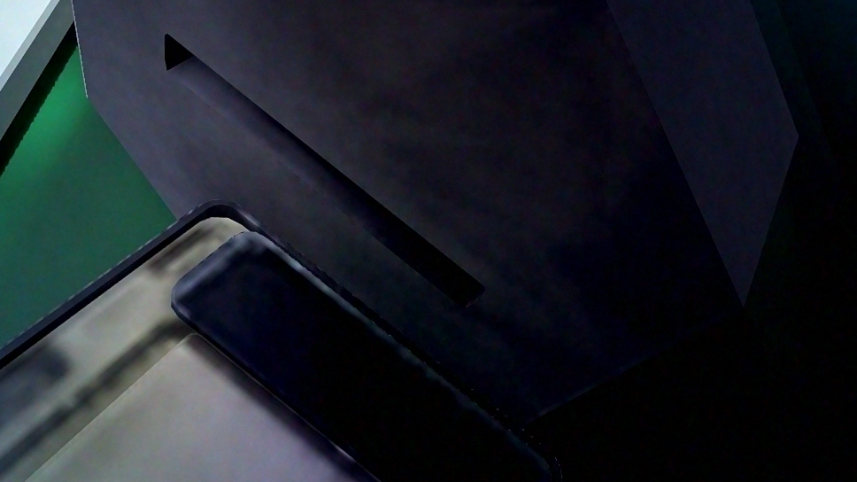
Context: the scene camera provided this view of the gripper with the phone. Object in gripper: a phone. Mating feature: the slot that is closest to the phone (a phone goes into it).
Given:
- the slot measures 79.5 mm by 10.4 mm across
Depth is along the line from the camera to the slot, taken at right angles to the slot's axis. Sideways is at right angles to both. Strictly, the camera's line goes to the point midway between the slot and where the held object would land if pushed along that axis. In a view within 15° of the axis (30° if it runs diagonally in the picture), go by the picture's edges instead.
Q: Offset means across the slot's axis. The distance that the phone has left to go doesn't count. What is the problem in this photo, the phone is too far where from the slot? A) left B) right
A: B
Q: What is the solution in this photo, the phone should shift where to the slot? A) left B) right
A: A
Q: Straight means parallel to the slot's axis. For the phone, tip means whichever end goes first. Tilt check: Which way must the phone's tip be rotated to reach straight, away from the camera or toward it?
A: The tip must be rotated 7° toward the camera.
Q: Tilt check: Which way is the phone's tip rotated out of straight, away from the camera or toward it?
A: The tip is rotated 7° away from the camera.
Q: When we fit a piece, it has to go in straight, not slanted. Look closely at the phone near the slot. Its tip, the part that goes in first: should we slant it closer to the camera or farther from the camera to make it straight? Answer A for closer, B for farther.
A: A
